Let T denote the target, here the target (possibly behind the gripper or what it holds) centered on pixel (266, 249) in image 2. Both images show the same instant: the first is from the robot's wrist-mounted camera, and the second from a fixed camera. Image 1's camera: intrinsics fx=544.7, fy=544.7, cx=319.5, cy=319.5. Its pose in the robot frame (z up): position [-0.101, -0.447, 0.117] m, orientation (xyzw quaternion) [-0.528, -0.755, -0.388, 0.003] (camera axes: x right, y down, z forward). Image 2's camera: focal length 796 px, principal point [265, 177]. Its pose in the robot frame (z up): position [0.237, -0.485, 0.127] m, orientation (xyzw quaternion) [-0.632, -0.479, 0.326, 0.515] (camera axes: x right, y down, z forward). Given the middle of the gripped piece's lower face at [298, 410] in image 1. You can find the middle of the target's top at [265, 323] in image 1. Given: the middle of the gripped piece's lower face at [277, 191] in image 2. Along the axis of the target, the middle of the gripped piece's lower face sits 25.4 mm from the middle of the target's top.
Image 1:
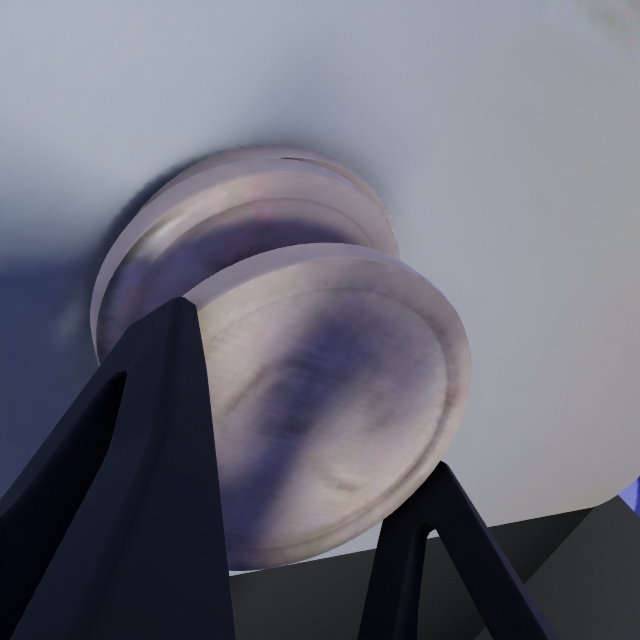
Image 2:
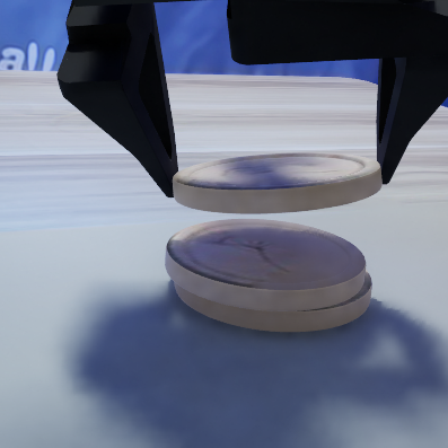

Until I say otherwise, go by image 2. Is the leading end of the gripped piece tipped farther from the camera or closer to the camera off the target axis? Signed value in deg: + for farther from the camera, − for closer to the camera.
-5

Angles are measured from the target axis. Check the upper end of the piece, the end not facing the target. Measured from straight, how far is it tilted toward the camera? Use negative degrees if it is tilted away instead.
-5°

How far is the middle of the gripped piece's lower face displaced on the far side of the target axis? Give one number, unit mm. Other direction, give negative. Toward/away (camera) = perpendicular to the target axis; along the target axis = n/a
-4.5

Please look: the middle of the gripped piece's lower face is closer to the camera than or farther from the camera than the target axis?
closer
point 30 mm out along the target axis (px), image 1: [314, 408]
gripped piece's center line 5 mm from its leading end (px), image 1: [306, 424]
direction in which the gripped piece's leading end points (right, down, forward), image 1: [-0.38, -0.46, 0.80]
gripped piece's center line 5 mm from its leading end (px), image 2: [277, 178]
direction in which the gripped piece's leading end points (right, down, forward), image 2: [0.06, 0.98, 0.18]
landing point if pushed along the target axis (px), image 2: [272, 253]
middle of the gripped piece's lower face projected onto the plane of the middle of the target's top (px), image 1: [259, 340]
